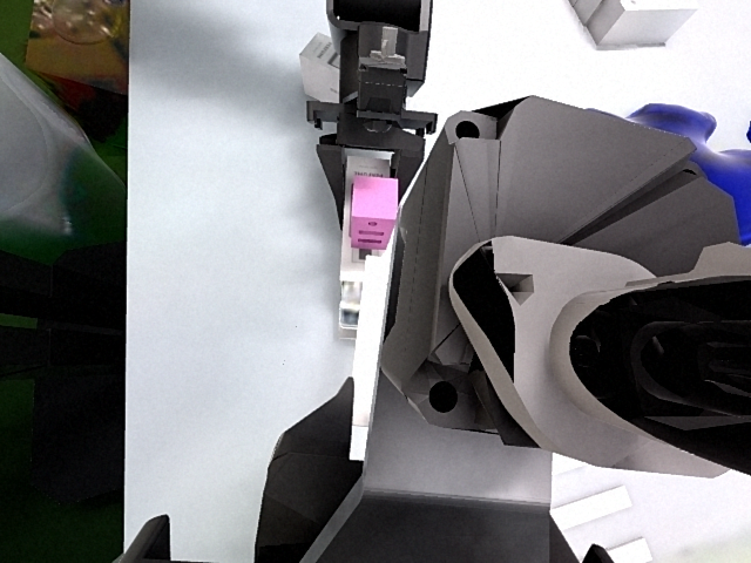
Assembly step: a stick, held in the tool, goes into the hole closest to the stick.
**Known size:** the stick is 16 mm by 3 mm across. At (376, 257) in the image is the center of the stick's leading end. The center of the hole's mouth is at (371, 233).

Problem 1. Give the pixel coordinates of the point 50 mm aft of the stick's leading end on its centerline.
(371, 318)
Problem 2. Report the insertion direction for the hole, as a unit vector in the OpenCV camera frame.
[0.04, -0.96, 0.28]
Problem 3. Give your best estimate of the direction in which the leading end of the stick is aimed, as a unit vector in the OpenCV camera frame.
[0.07, -0.83, 0.56]
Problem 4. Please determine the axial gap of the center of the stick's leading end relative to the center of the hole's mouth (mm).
19.9 mm
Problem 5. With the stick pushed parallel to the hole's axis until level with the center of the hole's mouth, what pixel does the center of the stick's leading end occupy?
(377, 233)
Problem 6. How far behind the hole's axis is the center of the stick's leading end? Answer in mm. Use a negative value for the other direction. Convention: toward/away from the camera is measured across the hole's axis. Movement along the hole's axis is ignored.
-0.3
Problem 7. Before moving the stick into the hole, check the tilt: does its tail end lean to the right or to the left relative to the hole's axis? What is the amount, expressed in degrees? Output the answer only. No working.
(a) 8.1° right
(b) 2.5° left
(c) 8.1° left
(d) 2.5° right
b
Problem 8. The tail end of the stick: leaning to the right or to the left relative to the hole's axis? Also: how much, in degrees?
left, 2.5°
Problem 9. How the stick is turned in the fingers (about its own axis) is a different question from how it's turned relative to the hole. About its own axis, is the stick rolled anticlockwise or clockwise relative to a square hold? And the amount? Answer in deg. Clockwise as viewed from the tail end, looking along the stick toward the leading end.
anticlockwise, 1.7°
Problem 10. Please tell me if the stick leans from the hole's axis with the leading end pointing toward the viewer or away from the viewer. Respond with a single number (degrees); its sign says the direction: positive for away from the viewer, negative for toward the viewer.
17.5
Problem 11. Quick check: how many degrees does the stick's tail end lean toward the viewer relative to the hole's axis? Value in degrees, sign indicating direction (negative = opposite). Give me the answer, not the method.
17.5
